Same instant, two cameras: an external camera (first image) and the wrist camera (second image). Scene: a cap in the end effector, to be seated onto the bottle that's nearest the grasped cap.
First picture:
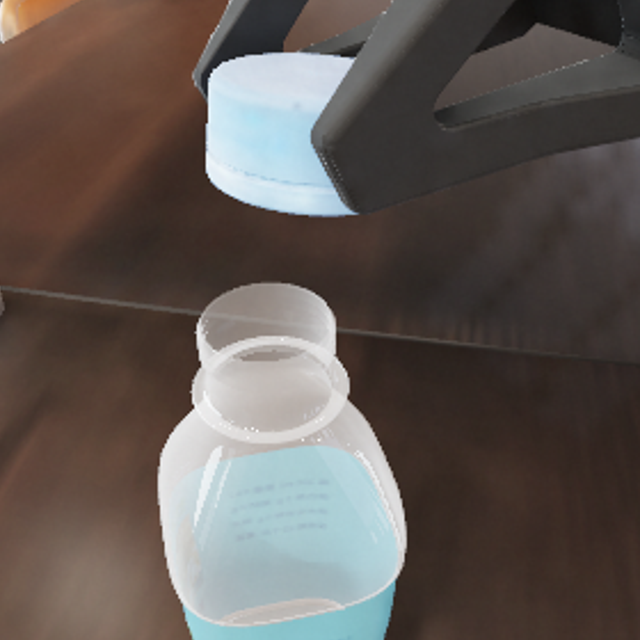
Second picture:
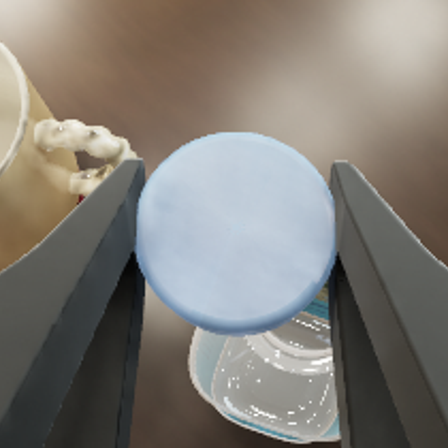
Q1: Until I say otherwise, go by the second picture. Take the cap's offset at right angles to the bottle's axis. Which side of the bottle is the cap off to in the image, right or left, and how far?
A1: Left, 15.7 mm
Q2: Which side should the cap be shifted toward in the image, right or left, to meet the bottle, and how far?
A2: Right, 15.7 mm
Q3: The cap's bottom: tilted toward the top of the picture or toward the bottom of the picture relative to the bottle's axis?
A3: Up
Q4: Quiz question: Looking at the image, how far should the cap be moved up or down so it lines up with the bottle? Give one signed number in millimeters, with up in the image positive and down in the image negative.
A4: +0.8 mm
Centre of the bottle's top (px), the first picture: (265, 322)
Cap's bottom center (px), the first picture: (308, 174)
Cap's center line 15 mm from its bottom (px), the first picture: (315, 78)
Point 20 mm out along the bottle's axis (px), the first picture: (258, 231)
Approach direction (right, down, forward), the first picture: [0.10, 0.83, 0.55]
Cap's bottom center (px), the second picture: (237, 244)
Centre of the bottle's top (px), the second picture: (313, 291)
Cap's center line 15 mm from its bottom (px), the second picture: (235, 228)
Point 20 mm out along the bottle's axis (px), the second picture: (322, 267)
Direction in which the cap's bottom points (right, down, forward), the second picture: [-0.05, 0.41, 0.91]
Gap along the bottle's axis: 3.69 cm
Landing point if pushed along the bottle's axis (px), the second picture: (240, 294)
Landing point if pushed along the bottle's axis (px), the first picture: (314, 363)
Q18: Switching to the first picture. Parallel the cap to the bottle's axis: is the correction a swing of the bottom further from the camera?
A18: Yes
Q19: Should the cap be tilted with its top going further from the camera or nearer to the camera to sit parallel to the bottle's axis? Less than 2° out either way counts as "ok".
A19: Nearer
